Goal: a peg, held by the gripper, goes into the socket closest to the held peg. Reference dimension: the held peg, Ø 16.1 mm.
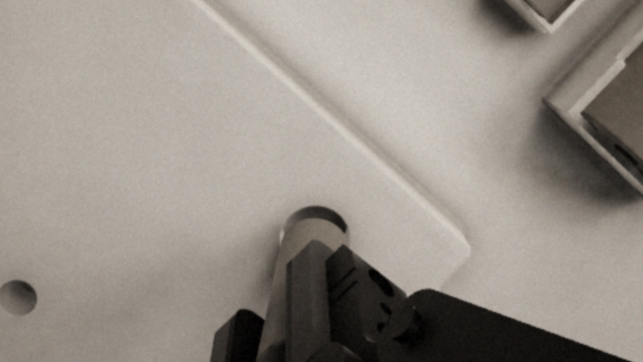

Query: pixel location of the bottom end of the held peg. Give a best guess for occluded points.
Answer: (314, 248)

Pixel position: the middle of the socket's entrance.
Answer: (314, 239)

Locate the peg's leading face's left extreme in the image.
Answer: (280, 248)

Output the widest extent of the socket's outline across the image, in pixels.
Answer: 70 px

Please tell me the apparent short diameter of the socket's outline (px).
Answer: 66 px

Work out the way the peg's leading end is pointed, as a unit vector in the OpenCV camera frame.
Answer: [0.02, -0.34, 0.94]

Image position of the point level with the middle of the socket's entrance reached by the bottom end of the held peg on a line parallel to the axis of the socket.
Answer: (314, 241)

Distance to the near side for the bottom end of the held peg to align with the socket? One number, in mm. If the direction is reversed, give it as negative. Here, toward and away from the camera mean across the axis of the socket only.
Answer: 0.3

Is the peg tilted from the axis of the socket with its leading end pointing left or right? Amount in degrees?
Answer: right, 4°
